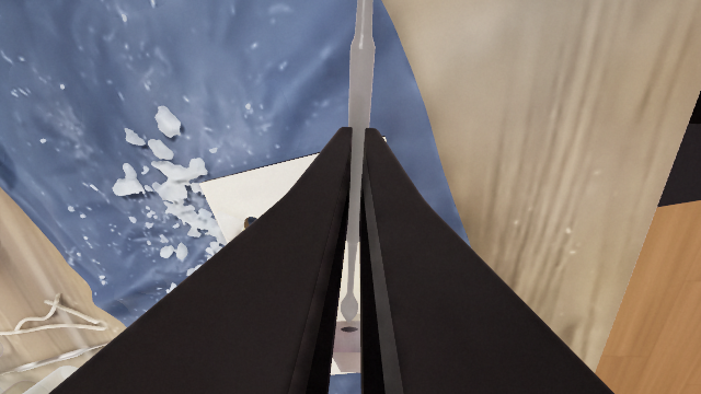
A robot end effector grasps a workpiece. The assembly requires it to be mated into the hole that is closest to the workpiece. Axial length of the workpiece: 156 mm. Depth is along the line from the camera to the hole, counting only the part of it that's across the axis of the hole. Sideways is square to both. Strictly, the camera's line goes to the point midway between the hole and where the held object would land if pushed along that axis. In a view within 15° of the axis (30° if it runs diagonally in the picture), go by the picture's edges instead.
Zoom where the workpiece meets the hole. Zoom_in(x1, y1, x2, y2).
zoom_in(310, 260, 420, 370)
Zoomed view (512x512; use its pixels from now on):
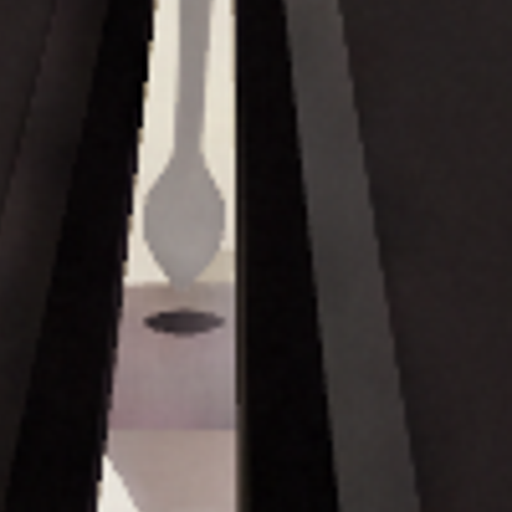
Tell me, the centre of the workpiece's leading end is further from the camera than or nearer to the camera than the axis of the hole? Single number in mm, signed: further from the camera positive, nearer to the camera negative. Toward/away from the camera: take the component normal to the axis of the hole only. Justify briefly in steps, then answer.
Leading end at (180, 289), hole at (183, 322)
Gap along the axis ≈ 3.2 mm
Pushed straight in, it lands at (185, 303)
Its miss has a component of 16.7 px further from the camera
Scale that way ≈ 10.53 px/mm
Offset = 16.7 / 10.53 = 1.6 mm
=> 1.6
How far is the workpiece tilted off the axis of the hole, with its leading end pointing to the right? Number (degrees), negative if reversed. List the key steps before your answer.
Leading end at (180, 289)
30 mm back along its center line: (191, 78)
If it were straight, that would be at (124, 126)
The difference has a component of 80.7 px to the right
At about 12.55 px/mm, that's 80.7 / 12.55 = 6.4 mm
Its tail end leans asin(6.4 / 30) = 12° that way, so its leading end points to the left
=> -12
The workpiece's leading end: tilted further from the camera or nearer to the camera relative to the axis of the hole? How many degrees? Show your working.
Leading end at (180, 289)
30 mm back along its center line: (191, 78)
If it were straight, that would be at (124, 126)
The difference has a component of 24.7 px further from the camera
At about 11.02 px/mm, that's 24.7 / 11.02 = 2.2 mm
Its tail end leans asin(2.2 / 30) = 4° that way, so its leading end points nearer to the camera
=> 4 deg nearer
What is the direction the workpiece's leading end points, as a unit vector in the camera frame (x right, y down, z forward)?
[-0.03, 0.85, 0.53]
